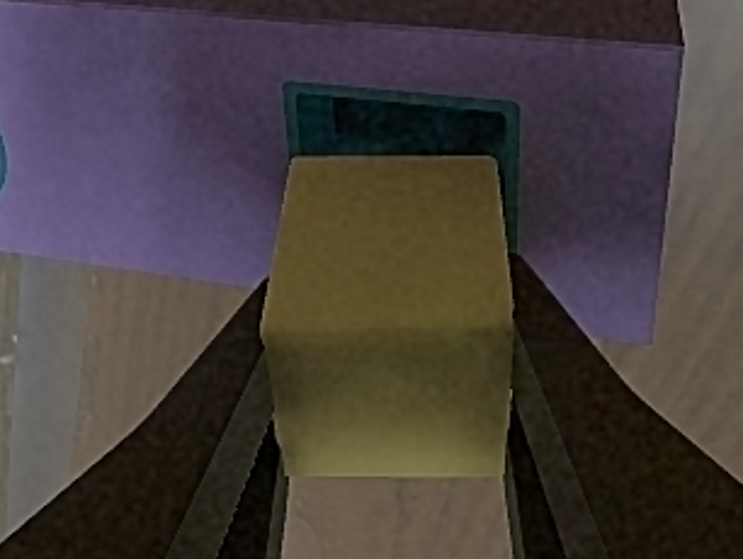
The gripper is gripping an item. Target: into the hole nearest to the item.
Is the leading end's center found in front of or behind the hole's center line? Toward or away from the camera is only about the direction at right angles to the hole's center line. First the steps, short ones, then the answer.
Leading end at [395, 227], hole at [401, 191]
Gap along the axis ≈ 4.8 mm
Pushed straight in, it lands at [403, 204]
Its miss has a component of 12.1 px away from the viewer
Scale that way ≈ 5.77 px/mm
Offset = 12.1 / 5.77 = 2.1 mm
Final answer: Behind
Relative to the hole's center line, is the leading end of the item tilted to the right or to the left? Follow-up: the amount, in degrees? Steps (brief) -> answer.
Leading end at [395, 227]
20 mm back along its center line: [391, 363]
If it were straight, that would be at [354, 346]
The difference has a component of 40.3 px to the right
At about 9.03 px/mm, that's 40.3 / 9.03 = 4.5 mm
Its back end leans asin(4.5 / 20) = 13° that way, so its leading end points to the left
Final answer: Left, 13 deg
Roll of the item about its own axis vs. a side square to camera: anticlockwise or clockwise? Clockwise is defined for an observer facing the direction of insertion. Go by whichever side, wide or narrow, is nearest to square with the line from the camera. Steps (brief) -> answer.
Across its leading end, its midline runs from [298, 227] to [492, 227]
Square to the camera, that would run from [298, 225] to [492, 230]
So it's rolled about 2° anticlockwise
Final answer: Anticlockwise
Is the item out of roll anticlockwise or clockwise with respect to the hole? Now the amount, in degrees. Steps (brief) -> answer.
Across its leading end, its midline runs from [298, 227] to [492, 227]
Matched to the hole, that would run from [298, 229] to [493, 225]
So it's rolled about 2° clockwise
Final answer: Clockwise, 2 deg
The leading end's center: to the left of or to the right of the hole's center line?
Right
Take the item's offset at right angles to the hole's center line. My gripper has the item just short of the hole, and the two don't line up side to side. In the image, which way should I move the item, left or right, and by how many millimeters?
Left, 0.9 mm
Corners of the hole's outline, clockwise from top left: [294, 92], [506, 112], [503, 285], [310, 259]
